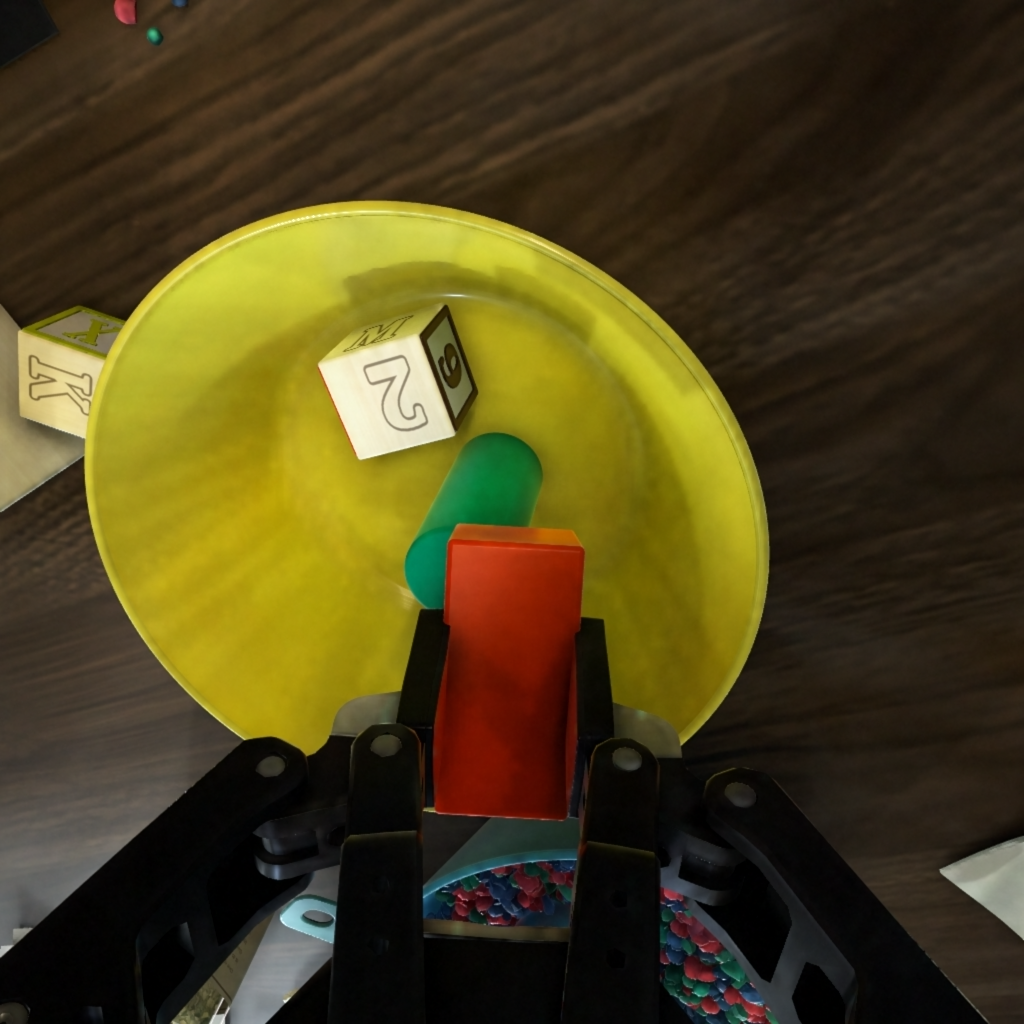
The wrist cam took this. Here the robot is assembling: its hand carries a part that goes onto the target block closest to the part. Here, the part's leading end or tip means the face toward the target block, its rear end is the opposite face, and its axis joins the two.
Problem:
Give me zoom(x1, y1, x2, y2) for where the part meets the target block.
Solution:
zoom(340, 460, 710, 830)
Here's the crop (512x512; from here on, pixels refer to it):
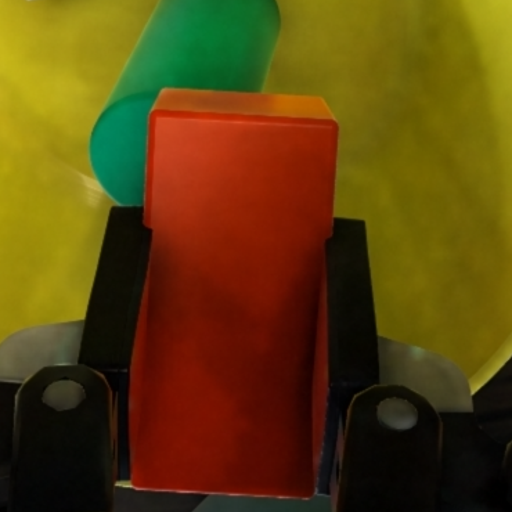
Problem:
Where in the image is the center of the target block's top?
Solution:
(161, 161)
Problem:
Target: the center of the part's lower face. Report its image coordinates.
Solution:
(232, 258)
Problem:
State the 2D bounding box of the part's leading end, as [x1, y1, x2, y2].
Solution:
[143, 86, 324, 425]
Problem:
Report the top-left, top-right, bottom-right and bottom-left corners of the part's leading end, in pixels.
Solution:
(159, 86), (324, 95), (303, 425), (143, 416)
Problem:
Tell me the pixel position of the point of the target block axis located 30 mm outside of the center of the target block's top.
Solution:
(120, 260)
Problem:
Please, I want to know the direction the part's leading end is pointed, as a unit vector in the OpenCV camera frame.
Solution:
[0.00, -0.10, 0.99]
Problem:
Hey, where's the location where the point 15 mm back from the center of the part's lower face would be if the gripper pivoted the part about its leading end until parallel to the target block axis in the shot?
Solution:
(217, 313)
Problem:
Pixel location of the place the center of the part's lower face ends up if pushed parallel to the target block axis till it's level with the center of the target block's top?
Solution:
(244, 216)
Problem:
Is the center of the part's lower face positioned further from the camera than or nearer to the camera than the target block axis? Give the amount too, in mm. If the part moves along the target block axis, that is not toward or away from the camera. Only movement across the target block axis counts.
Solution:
5.4 mm further
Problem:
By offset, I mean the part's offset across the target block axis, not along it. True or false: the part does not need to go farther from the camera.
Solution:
True
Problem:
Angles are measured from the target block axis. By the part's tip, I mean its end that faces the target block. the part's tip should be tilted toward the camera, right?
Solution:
yes
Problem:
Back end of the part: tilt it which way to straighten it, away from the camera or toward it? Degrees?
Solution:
Away from the camera, 24°
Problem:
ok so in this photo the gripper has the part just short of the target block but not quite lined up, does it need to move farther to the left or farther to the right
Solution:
farther to the left
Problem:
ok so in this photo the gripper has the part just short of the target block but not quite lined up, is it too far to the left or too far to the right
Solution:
too far to the right
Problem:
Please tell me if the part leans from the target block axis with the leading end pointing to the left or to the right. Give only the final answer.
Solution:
Left
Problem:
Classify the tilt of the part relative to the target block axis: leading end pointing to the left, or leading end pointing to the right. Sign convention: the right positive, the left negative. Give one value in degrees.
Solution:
-2
